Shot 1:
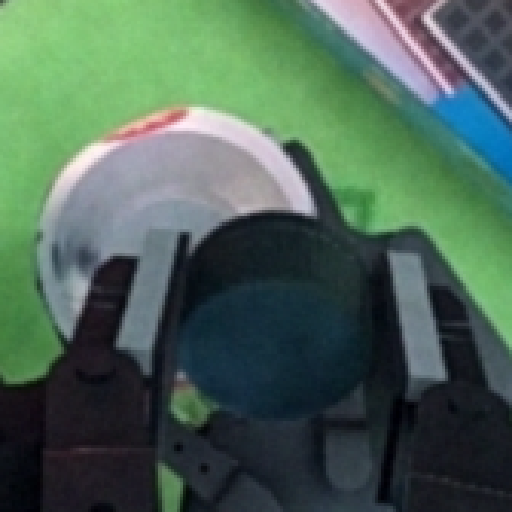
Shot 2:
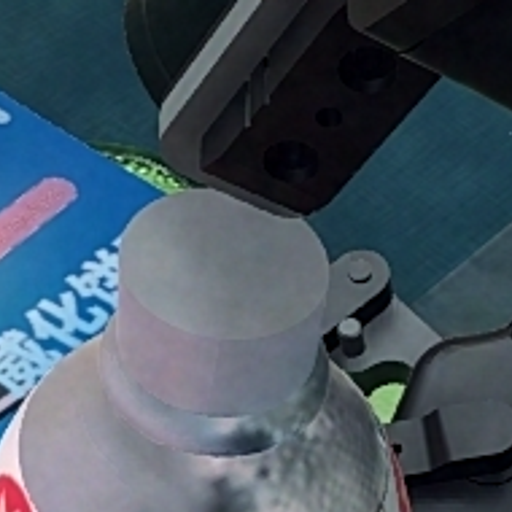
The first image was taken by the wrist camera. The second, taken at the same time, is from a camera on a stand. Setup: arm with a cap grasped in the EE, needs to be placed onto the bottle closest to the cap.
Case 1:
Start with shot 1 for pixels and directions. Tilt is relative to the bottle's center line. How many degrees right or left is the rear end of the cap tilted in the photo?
6° left.
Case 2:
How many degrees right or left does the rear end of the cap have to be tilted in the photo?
6° right.
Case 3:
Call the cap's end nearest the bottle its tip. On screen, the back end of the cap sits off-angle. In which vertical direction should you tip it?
Up
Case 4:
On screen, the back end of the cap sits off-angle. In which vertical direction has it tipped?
Down
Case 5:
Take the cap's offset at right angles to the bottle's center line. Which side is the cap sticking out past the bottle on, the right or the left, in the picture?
right
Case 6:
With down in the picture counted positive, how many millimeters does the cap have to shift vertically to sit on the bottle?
-0.7 mm
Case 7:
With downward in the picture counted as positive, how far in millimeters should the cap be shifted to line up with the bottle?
-0.7 mm
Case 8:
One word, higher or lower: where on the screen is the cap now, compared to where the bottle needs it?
lower
